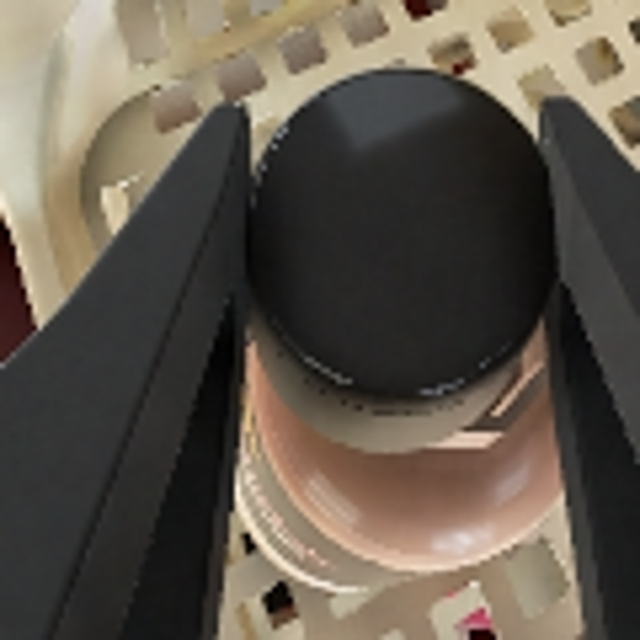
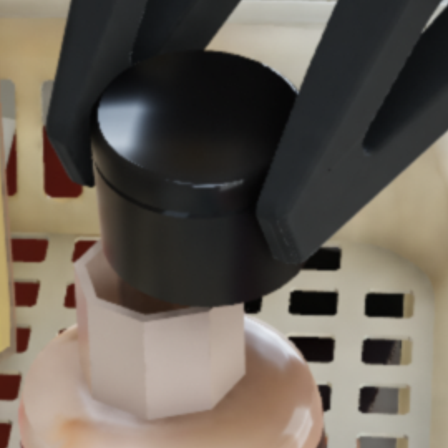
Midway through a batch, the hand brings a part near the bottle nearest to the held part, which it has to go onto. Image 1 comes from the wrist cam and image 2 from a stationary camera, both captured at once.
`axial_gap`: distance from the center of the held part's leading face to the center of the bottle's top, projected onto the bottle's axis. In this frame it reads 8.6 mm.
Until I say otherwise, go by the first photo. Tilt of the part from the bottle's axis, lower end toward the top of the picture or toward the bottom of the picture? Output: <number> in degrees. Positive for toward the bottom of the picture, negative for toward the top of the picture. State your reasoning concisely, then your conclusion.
Lower end at [389, 286]
10 mm back along its center line: [390, 254]
If it were straight, that would be at [398, 263]
The difference has a component of 9.0 px toward the top of the picture
At about 12.48 px/mm, that's 9.0 / 12.48 = 0.7 mm
Its back end leans asin(0.7 / 10) = 4° that way, so its lower end points toward the bottom of the picture
=> +4

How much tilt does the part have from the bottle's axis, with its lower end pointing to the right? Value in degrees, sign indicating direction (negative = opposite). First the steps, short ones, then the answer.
Lower end at [389, 286]
10 mm back along its center line: [390, 254]
If it were straight, that would be at [398, 263]
The difference has a component of 8.0 px to the left
At about 11.45 px/mm, that's 8.0 / 11.45 = 0.7 mm
Its back end leans asin(0.7 / 10) = 4° that way, so its lower end points to the right
=> +4

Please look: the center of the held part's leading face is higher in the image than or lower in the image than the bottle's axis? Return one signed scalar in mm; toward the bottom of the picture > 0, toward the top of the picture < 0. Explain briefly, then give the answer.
Lower end at [389, 286], bottle at [460, 312]
Gap along the axis ≈ 8.6 mm
Pushed straight on, it lands at [382, 304]
Its miss has a component of 6.4 px toward the top of the picture
Scale that way ≈ 11.18 px/mm
Offset = 6.4 / 11.18 = 0.6 mm
=> -0.6

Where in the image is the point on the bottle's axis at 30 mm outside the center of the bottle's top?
[508, 242]

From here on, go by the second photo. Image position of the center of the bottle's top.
[157, 270]

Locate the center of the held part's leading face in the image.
[206, 234]

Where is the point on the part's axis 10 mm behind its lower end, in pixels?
[207, 173]

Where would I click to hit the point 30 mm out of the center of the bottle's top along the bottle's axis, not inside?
[150, 71]

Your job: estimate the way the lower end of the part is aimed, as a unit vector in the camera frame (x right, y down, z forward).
[0.05, 0.72, 0.70]

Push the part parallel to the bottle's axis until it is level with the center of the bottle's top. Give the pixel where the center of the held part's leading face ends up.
[208, 290]
